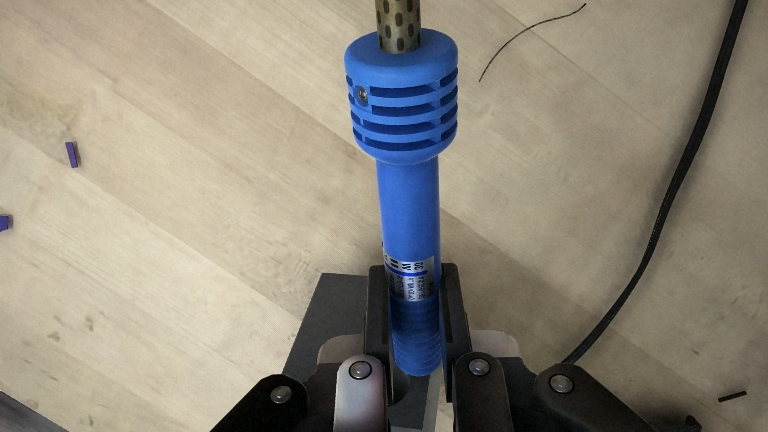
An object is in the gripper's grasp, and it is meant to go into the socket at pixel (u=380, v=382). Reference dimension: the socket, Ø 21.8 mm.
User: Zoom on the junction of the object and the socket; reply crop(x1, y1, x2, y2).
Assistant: crop(280, 192, 520, 432)
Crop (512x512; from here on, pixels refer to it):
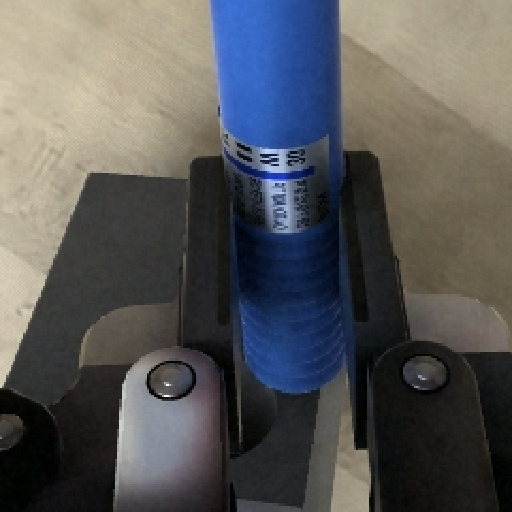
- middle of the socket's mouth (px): (214, 406)
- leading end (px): (295, 351)
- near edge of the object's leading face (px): (300, 394)
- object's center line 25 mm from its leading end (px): (289, 247)
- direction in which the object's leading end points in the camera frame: [0.08, 0.78, 0.62]
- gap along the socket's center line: 15.9 mm
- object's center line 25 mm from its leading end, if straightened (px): (290, 243)
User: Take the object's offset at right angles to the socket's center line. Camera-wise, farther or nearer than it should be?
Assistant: Nearer
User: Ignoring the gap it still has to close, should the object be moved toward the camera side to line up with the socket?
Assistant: No
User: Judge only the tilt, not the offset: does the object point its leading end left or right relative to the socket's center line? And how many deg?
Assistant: 0.6° right
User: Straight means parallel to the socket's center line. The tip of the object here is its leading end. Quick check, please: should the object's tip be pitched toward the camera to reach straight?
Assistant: Yes
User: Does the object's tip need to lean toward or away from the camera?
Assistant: It needs to lean toward the camera.
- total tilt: 1.8°
